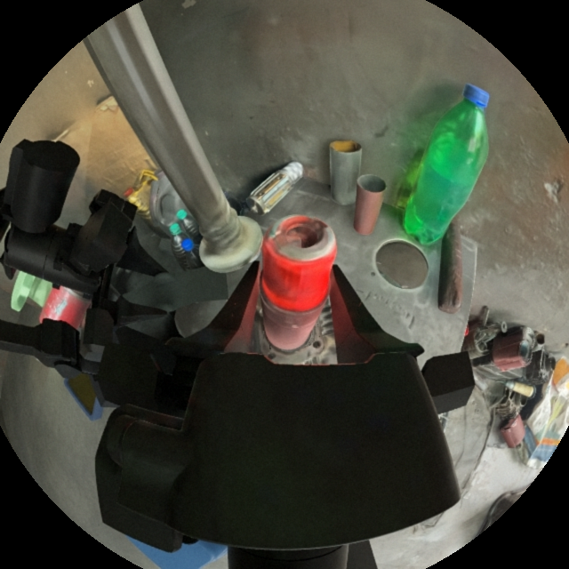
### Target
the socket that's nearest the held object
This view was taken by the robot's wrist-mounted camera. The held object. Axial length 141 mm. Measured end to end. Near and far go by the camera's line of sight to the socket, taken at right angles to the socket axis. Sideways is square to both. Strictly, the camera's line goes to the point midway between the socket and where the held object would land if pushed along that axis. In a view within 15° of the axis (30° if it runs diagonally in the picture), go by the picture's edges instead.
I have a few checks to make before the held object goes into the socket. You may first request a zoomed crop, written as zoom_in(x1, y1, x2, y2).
zoom_in(160, 220, 340, 400)
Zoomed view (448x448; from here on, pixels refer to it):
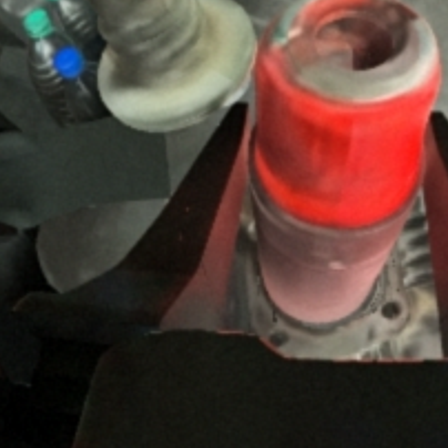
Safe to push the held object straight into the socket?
No. Swing the held object's upper end 12° left, pivoting on its leading end. Then slide it straight in.
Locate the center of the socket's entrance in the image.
[322, 275]
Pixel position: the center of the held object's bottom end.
[318, 269]
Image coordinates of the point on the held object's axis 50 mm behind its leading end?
[326, 222]
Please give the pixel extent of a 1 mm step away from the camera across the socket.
2.2
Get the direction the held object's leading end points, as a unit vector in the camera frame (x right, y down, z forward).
[-0.04, 0.50, 0.87]
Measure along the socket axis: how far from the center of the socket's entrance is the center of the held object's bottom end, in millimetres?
Can't tell exactly at this size: roughly 0 to 17 mm. A closer look would help.
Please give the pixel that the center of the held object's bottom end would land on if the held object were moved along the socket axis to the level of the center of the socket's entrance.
[322, 276]
